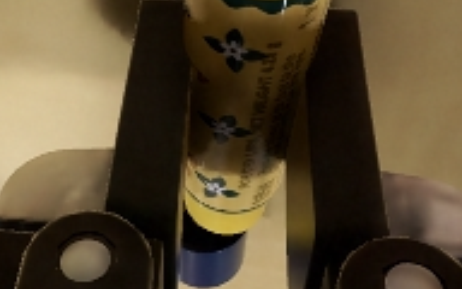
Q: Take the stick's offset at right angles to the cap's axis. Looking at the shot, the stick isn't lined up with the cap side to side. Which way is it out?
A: Right
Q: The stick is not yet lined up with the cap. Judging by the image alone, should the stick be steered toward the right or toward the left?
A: Toward the left
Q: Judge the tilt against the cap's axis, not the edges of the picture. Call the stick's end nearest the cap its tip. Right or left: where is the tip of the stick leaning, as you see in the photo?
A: left
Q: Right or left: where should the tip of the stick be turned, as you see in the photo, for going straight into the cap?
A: right
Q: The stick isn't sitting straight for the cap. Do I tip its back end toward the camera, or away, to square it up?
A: Away
